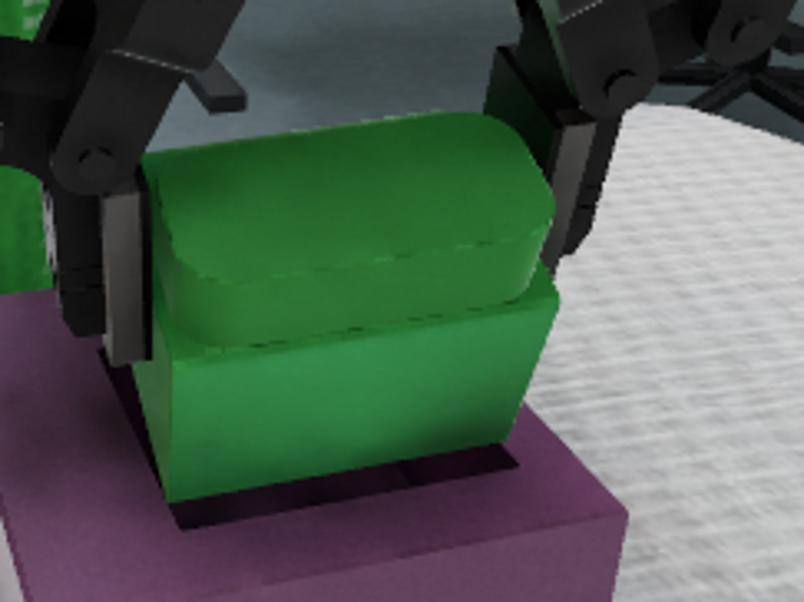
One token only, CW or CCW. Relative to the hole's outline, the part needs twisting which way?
CCW
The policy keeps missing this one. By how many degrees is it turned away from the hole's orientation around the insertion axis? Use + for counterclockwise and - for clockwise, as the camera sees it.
-3°
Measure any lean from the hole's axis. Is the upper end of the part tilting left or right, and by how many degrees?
Right, 4 degrees
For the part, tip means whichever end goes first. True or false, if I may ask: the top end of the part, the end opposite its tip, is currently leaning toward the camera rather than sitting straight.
True
